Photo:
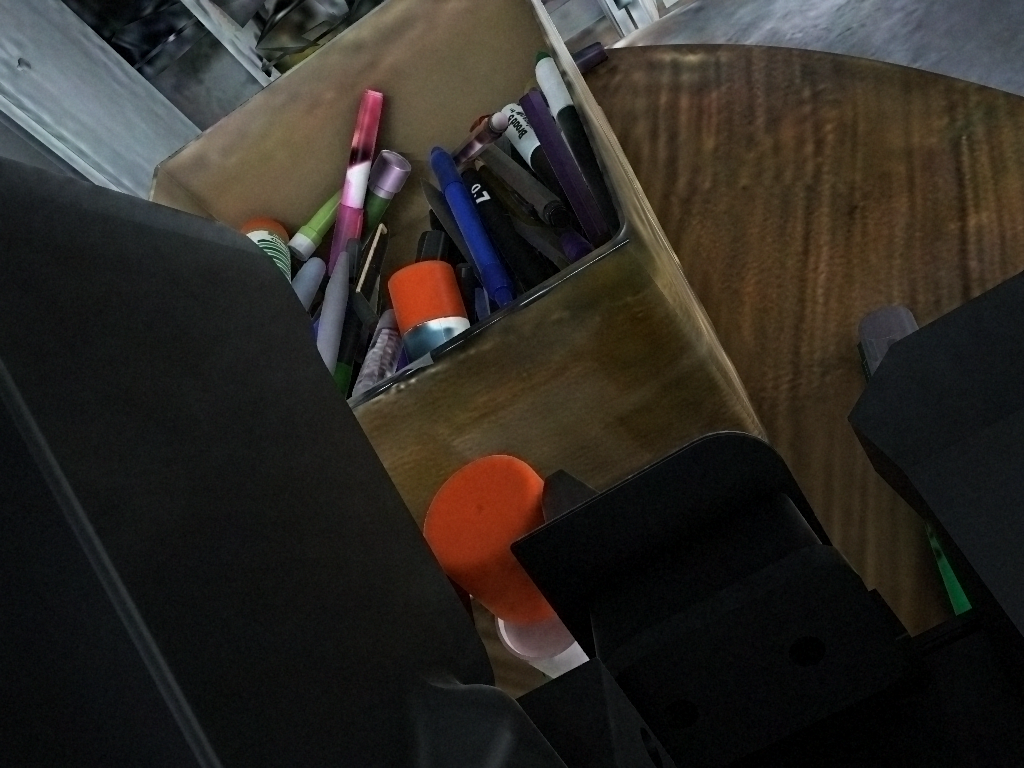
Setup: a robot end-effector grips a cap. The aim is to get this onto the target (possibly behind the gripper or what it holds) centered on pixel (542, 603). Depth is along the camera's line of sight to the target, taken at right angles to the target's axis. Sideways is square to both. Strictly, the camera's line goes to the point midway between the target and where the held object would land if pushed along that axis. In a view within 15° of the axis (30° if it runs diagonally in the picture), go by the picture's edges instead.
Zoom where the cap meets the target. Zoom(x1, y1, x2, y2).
zoom(430, 448, 750, 768)
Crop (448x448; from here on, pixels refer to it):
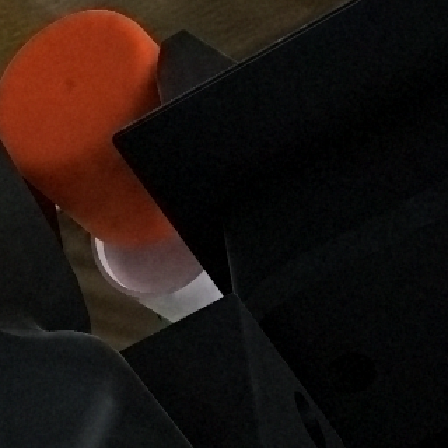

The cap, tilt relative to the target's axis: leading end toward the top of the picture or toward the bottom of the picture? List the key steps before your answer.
Leading end at [147, 163]
20 mm back along its center line: [77, 97]
If it were straight, that would be at [75, 109]
The difference has a component of 11.3 px toward the top of the picture
At about 7.48 px/mm, that's 11.3 / 7.48 = 1.5 mm
Its tail end leans asin(1.5 / 20) = 4° that way, so its leading end points toward the bottom of the picture
So: down

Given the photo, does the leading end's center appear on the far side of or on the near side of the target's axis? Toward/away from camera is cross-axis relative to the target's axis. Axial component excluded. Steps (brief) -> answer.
Leading end at [147, 163], target at [157, 218]
Gap along the axis ≈ 3.2 mm
Pushed straight on, it lands at [158, 171]
Its miss has a component of 25.6 px to the far side
Scale that way ≈ 5.58 px/mm
Offset = 25.6 / 5.58 = 4.6 mm
So: far side

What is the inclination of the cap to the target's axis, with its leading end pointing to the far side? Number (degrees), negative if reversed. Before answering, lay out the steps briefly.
If it were straight, the cap would be seen about 37° from end-on
It's seen about 40° from end-on
Its tail end leans 40 - 37 = 3° to the far side, so its leading end points to the near side
So: -3
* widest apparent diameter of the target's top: 161 px
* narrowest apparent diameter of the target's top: 130 px
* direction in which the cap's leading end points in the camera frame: [0.49, 0.59, 0.64]
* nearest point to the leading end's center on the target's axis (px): [146, 210]
